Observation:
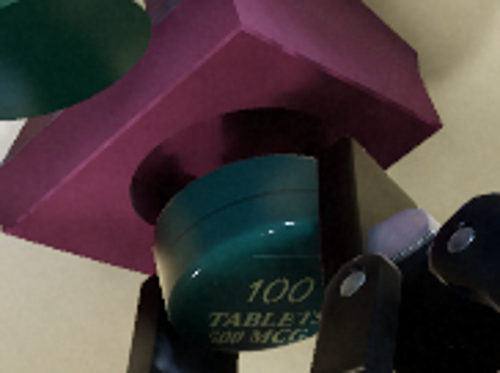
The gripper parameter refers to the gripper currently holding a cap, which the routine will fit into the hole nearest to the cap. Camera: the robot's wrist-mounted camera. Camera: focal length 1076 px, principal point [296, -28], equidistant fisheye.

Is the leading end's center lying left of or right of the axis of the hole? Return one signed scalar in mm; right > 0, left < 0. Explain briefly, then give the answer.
Leading end at [253, 222], hole at [236, 176]
Gap along the axis ≈ 11.2 mm
Pushed straight in, it lands at [239, 174]
Its miss has a component of 3.6 px right
Scale that way ≈ 5.12 px/mm
Offset = 3.6 / 5.12 = 0.7 mm
So: 0.7
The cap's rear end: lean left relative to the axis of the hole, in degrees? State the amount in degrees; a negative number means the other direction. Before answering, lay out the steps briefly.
Leading end at [253, 222]
10 mm back along its center line: [267, 263]
If it were straight, that would be at [267, 266]
The difference has a component of 0.8 px right
At about 5.44 px/mm, that's 0.8 / 5.44 = 0.1 mm
Its rear end leans asin(0.1 / 10) = 1° that way, so its leading end points left
So: -1
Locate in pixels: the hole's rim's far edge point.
[252, 228]
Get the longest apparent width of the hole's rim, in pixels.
216 px
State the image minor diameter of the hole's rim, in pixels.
118 px
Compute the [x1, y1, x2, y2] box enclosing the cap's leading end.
[151, 151, 353, 283]
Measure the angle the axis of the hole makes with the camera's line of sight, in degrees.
57°
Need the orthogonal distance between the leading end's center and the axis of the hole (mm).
0.8 mm
